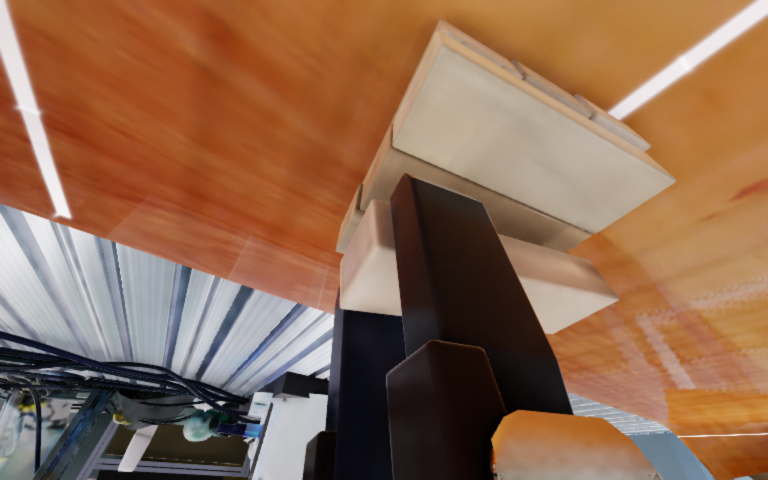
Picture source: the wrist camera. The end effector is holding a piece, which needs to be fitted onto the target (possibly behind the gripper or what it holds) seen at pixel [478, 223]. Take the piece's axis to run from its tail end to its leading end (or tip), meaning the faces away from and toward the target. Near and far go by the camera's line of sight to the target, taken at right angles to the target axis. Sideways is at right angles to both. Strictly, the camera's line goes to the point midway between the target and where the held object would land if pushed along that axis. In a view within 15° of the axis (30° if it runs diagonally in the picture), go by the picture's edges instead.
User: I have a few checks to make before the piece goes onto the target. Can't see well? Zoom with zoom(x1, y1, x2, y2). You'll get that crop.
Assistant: zoom(280, 0, 730, 450)
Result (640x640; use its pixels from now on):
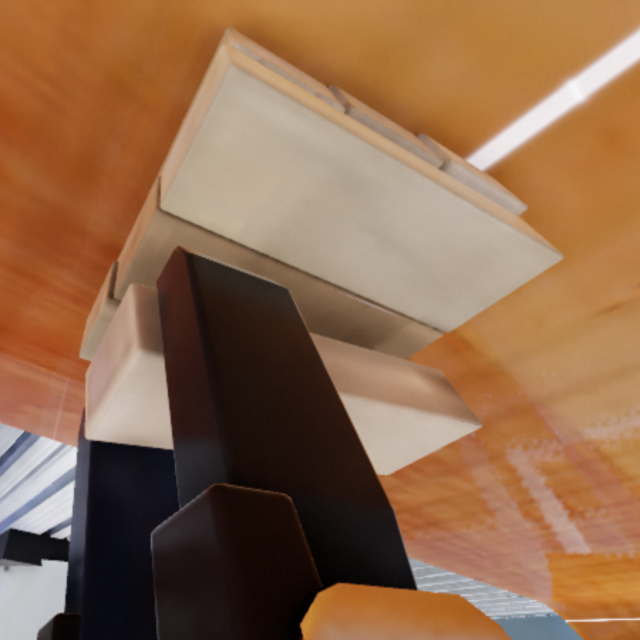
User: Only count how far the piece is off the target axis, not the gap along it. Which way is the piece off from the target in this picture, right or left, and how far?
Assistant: Left, 4.1 mm
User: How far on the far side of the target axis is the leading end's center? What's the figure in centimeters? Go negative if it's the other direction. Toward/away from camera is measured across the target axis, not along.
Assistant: 0.02
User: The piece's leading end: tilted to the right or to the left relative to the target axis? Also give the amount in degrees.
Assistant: Left, 8 degrees
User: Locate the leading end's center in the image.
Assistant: (275, 370)
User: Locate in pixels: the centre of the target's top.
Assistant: (282, 317)
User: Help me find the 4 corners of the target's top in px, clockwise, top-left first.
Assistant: (155, 207), (448, 334), (364, 388), (110, 299)
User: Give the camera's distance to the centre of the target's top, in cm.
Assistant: 9.3 cm
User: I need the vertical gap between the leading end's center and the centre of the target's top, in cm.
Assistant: 1.41 cm
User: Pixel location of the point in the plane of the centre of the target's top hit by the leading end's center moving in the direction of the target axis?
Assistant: (264, 322)
